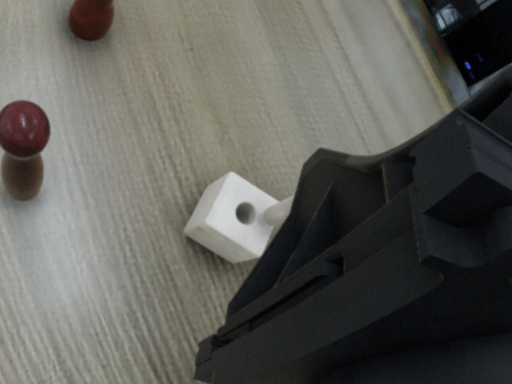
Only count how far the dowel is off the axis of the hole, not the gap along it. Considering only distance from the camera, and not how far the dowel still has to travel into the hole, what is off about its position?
It is too far from the camera

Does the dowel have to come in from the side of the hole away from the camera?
Yes

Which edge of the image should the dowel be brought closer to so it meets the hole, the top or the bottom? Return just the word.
top
